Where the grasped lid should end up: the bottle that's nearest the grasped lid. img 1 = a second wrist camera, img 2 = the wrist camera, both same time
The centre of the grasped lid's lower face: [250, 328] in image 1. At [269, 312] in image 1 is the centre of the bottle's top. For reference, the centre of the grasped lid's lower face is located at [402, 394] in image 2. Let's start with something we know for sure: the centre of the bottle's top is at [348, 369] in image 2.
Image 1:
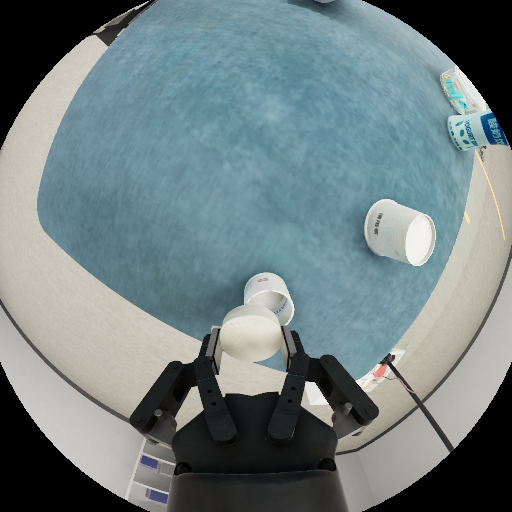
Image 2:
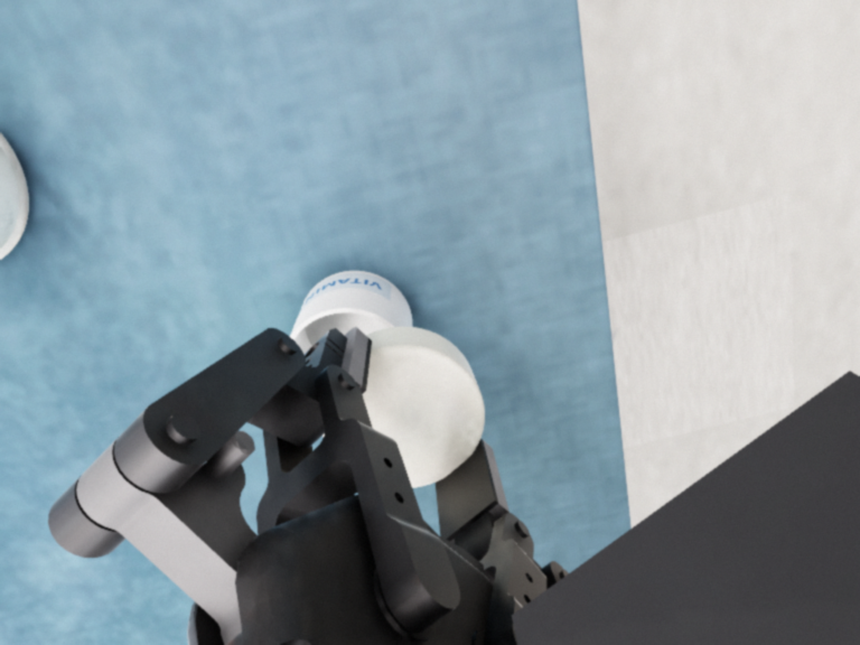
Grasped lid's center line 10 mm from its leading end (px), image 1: [251, 335]
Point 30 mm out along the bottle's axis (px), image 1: [272, 331]
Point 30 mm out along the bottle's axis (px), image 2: [340, 411]
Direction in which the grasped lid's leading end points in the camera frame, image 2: [-0.06, -0.37, 0.93]
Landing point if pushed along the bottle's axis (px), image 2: [402, 381]
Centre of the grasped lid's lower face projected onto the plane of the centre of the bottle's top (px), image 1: [250, 322]
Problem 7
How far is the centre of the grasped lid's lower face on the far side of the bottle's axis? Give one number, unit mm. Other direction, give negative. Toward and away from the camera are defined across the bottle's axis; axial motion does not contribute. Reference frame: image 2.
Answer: 3.4
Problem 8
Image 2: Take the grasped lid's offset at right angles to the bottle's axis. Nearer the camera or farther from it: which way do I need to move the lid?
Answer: Nearer the camera.
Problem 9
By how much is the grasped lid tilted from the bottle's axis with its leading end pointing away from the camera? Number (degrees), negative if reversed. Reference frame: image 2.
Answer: 1
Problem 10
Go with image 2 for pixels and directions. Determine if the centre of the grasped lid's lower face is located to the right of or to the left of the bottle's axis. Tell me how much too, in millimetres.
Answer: 20.5 mm right
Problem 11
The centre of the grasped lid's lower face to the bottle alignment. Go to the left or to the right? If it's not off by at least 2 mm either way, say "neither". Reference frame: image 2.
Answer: Left
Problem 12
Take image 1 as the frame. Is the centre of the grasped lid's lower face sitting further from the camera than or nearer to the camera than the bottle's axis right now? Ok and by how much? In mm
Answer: 9.6 mm further
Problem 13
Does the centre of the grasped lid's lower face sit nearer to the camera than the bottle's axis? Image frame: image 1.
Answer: No
